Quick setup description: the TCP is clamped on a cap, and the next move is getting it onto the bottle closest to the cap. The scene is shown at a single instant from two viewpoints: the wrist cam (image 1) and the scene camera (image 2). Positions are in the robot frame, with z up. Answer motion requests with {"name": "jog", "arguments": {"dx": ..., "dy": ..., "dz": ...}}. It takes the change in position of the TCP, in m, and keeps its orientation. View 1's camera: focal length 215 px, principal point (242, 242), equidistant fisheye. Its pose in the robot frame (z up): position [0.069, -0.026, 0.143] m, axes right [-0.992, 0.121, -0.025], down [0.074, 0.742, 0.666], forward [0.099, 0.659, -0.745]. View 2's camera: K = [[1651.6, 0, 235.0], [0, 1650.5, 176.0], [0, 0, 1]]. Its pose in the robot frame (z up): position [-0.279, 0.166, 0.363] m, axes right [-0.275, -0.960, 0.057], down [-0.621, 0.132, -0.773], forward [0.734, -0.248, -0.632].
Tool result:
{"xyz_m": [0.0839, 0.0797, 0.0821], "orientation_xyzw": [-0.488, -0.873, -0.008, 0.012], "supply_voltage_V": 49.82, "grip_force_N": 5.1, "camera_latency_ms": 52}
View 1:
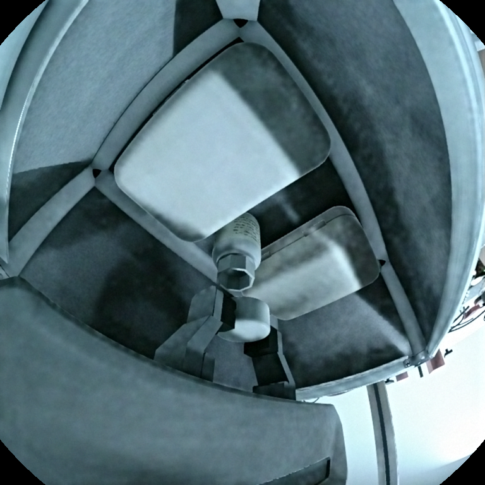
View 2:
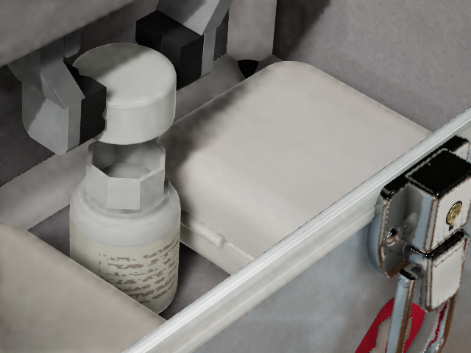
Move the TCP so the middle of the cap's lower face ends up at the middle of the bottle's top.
{"name": "jog", "arguments": {"dx": 0.0049, "dy": -0.0025, "dz": -0.0201}}

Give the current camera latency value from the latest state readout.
52 ms

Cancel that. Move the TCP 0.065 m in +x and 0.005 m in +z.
{"name": "jog", "arguments": {"dx": 0.0650, "dy": 0.0000, "dz": 0.0050}}
